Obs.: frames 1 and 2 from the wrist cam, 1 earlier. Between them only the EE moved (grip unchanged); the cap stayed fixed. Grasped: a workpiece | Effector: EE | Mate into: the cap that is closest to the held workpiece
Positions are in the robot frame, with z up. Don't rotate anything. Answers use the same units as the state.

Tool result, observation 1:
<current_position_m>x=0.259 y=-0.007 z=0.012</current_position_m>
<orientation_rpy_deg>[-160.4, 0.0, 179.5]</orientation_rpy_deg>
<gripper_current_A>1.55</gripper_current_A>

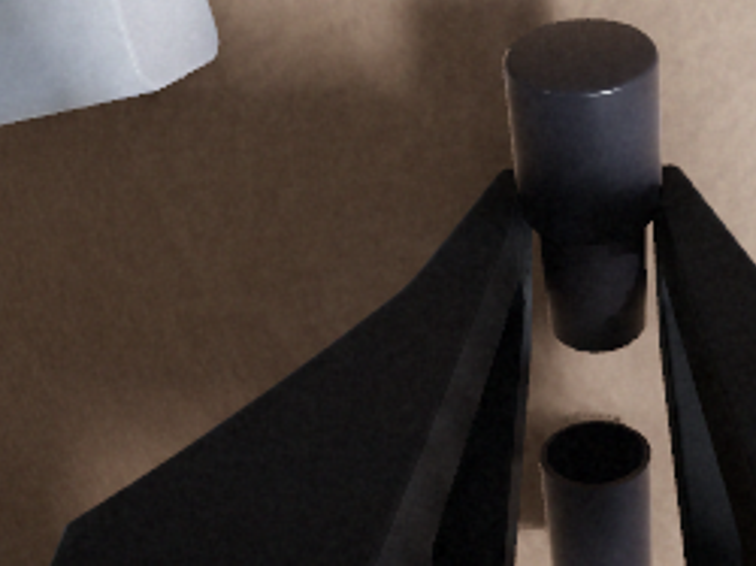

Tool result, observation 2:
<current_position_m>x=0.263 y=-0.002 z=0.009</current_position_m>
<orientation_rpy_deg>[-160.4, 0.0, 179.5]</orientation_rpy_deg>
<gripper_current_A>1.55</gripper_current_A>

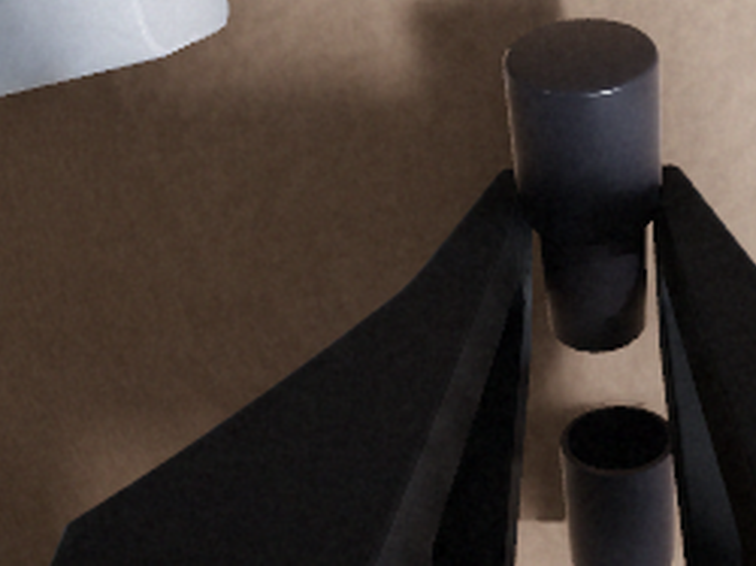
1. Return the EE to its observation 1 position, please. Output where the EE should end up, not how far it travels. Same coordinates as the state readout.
x=0.259 y=-0.007 z=0.012
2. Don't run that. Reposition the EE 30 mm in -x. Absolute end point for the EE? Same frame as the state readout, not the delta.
x=0.233 y=-0.002 z=0.009
